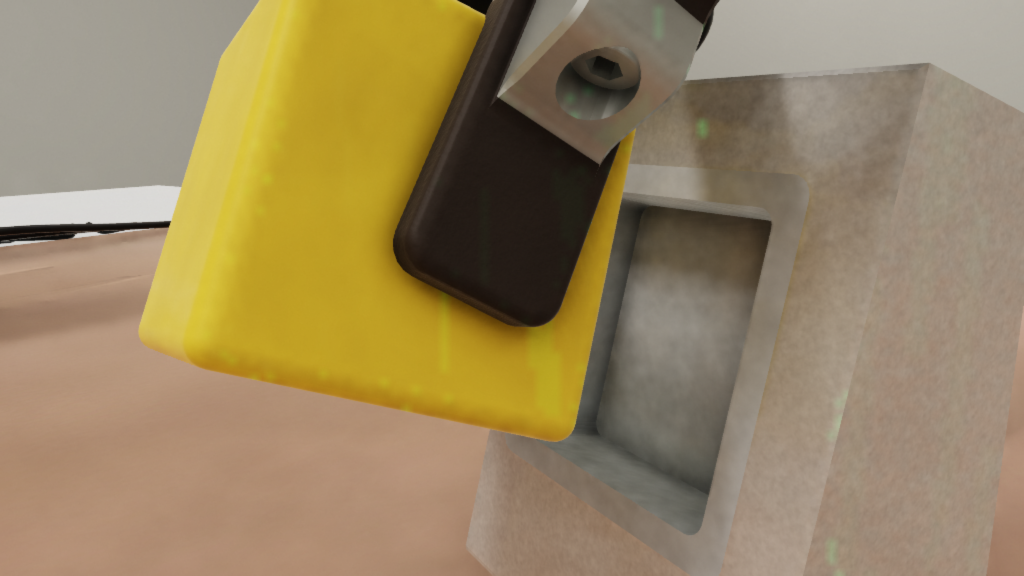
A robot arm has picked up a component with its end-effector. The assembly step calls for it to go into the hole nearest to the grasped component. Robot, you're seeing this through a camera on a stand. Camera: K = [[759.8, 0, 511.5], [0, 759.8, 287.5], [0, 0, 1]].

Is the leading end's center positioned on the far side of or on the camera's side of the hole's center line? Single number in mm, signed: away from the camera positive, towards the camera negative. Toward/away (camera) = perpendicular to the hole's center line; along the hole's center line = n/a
1.4

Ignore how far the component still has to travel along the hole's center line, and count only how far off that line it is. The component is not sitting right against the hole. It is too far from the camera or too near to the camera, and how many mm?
Too far from the camera, by 1.4 mm.

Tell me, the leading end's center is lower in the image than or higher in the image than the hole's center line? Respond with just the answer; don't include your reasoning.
Higher

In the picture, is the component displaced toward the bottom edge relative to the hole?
No

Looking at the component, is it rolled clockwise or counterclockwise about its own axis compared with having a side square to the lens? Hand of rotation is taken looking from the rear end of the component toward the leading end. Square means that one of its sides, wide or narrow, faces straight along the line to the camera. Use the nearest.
Counterclockwise

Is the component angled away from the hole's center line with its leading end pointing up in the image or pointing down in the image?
Down

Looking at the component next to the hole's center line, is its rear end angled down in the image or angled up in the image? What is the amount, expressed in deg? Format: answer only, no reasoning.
8° up

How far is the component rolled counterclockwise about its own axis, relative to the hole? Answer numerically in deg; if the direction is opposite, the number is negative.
11

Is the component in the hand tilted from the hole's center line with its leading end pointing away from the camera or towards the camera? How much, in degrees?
2° towards

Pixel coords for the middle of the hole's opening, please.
(625, 338)

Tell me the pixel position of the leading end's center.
(519, 272)

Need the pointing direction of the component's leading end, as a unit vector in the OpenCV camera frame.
[0.83, 0.27, 0.50]

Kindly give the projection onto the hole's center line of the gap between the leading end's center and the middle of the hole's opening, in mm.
23.7

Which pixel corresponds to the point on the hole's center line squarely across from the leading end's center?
(516, 325)

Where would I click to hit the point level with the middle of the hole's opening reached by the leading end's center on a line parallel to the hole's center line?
(627, 290)

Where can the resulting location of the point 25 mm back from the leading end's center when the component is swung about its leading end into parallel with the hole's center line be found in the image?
(379, 248)

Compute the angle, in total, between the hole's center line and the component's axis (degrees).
8
